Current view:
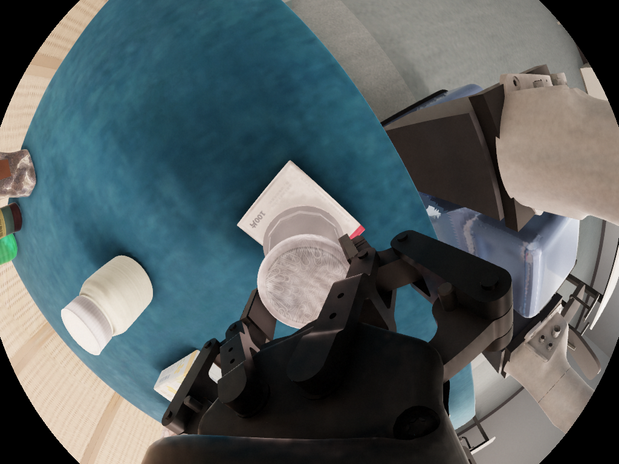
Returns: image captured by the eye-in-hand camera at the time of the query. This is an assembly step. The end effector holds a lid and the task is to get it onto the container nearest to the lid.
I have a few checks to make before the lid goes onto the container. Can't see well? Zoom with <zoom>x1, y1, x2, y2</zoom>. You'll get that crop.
<zoom>230, 170, 400, 340</zoom>
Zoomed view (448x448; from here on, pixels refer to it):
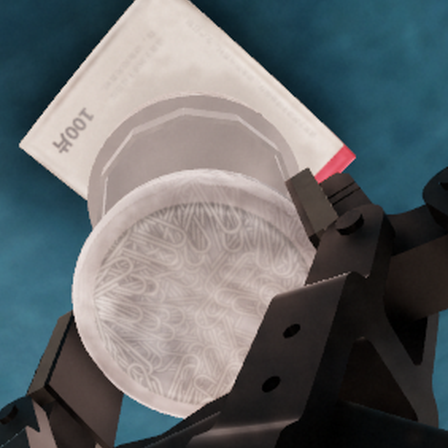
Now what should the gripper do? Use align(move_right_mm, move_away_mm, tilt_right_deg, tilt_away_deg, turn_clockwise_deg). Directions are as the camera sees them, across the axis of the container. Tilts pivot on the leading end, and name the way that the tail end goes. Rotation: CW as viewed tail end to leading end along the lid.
align(0.3, -11.1, 6, 9, 0)
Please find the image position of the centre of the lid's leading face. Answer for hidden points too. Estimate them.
(206, 294)
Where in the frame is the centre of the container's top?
(197, 213)
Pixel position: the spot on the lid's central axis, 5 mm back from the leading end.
(205, 303)
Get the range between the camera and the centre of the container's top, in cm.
16.2 cm
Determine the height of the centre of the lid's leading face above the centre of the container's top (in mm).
24.6
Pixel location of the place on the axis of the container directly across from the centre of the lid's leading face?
(202, 254)
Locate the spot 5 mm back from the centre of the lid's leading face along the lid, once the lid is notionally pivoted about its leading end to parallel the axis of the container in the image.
(207, 305)
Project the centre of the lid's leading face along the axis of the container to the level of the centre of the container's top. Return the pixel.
(200, 249)
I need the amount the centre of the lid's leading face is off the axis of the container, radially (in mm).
11.1
